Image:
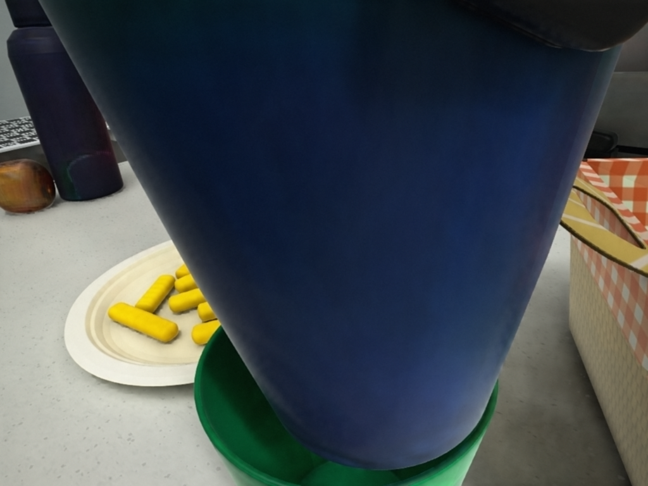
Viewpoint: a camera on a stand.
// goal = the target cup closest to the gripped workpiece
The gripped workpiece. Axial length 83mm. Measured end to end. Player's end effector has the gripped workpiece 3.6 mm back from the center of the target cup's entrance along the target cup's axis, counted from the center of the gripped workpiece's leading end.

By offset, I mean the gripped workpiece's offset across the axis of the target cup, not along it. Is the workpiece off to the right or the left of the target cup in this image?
The right

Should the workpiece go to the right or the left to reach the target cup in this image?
The left

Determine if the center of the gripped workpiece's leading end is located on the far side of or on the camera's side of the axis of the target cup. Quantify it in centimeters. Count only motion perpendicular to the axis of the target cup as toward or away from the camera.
1.08 cm to the camera's side

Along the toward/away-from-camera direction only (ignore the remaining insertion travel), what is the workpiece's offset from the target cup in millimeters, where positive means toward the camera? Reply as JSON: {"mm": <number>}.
{"mm": 10.8}

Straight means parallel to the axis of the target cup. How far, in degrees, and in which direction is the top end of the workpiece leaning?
4° to the left

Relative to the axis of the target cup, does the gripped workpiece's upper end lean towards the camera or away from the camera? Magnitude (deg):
1° towards
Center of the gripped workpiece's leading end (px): (375, 369)
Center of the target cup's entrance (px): (342, 349)
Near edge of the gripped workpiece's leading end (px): (384, 472)
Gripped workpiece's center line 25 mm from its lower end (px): (367, 284)
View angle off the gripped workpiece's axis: 44°
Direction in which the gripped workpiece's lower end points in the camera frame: [0.13, 0.87, 0.47]
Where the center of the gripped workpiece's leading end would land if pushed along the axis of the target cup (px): (375, 379)
